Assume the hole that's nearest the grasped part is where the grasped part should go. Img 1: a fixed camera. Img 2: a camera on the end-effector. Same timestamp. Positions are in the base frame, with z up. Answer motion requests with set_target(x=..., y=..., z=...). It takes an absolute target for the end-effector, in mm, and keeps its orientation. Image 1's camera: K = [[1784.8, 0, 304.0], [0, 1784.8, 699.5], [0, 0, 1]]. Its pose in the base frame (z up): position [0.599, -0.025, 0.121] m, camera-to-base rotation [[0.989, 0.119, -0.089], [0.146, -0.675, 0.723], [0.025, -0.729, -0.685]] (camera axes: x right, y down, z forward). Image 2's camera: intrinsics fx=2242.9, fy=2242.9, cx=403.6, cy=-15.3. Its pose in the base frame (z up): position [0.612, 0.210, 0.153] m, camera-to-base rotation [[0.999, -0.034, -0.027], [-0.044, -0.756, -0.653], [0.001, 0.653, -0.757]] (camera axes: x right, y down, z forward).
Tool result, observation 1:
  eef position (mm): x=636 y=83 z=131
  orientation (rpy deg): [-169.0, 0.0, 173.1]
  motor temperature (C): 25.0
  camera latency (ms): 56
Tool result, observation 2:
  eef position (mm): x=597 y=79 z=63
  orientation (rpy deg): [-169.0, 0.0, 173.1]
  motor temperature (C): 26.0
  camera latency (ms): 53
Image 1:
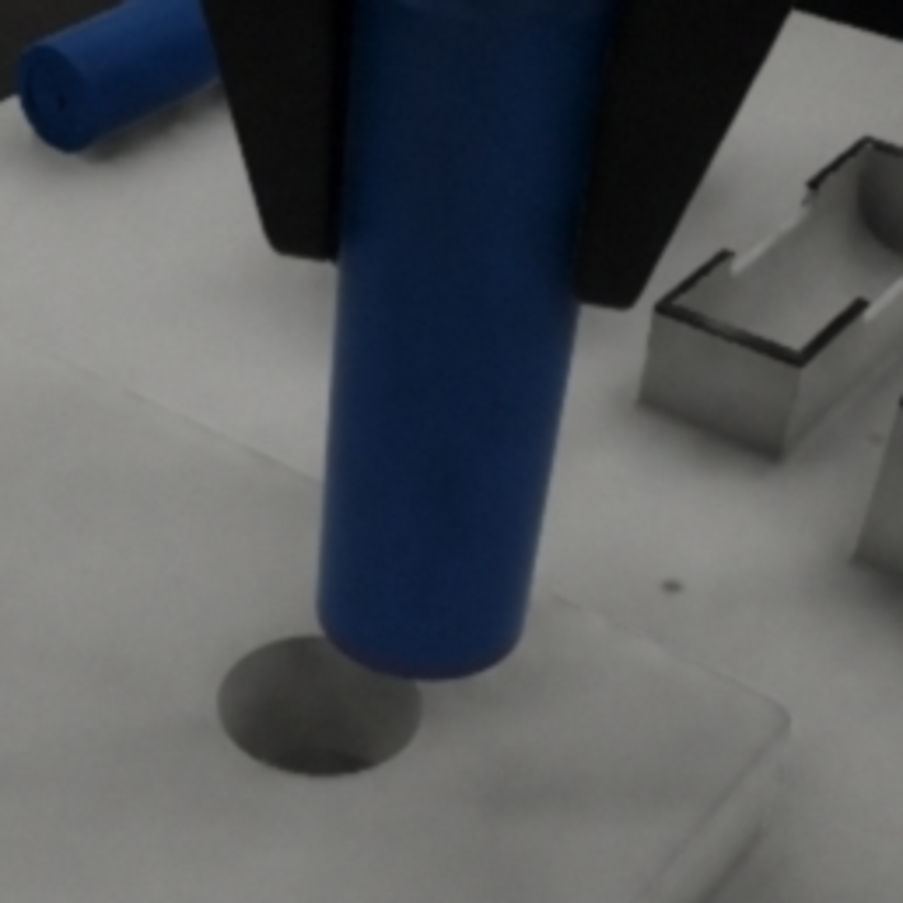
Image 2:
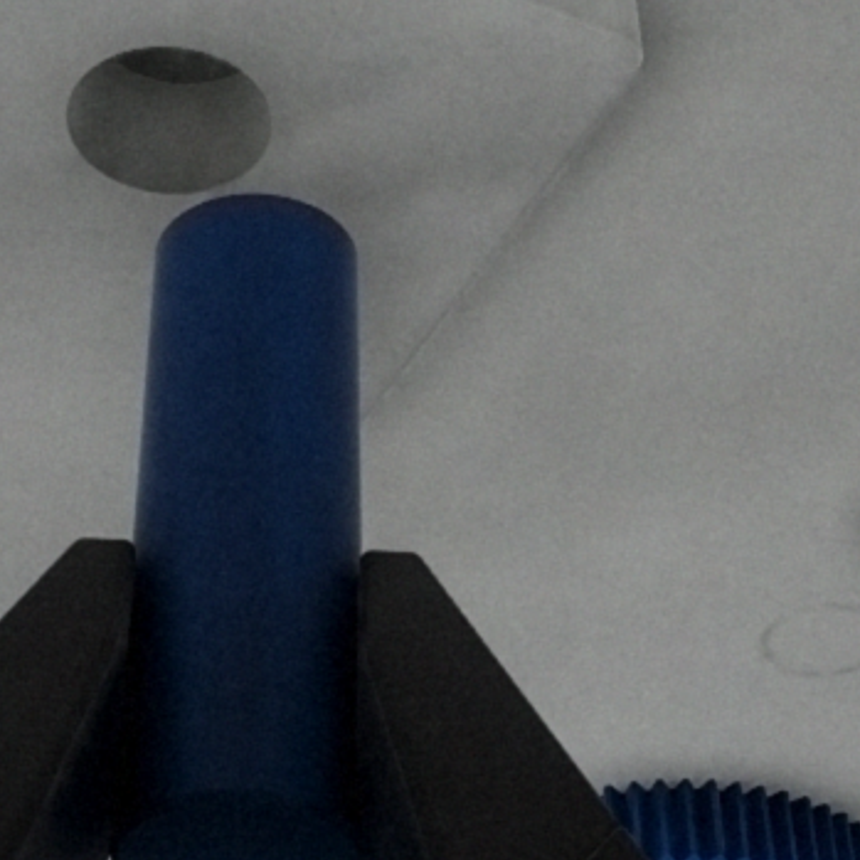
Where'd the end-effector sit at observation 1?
x=636 y=83 z=131

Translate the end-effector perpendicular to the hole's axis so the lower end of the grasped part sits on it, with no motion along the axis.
set_target(x=589, y=82, z=63)
